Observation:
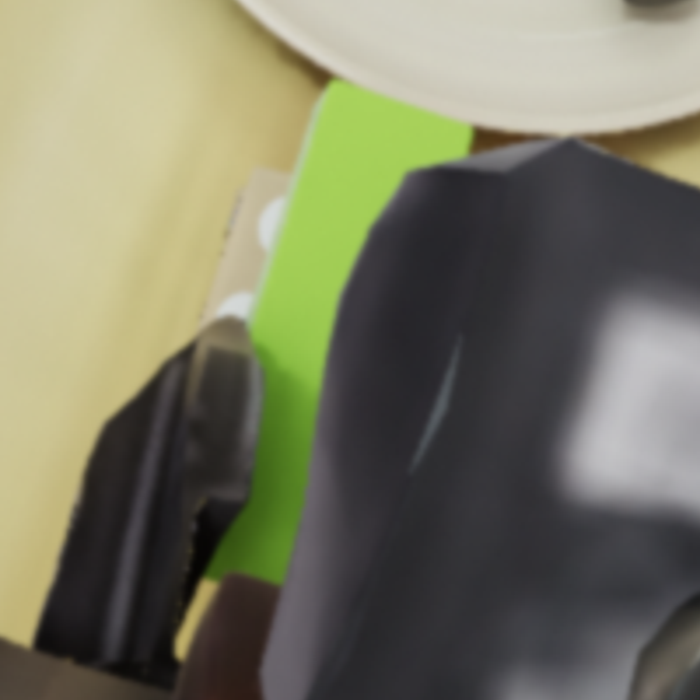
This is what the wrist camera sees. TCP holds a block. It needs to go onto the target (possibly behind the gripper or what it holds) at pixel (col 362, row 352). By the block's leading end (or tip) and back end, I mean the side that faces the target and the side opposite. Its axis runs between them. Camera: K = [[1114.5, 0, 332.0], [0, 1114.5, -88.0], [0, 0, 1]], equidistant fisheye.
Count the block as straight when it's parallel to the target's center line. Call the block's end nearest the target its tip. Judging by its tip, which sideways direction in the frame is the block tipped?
Left

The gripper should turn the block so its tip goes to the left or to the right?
So the tip goes to the right.

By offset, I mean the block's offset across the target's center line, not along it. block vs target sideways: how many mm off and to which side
8.0 mm, left
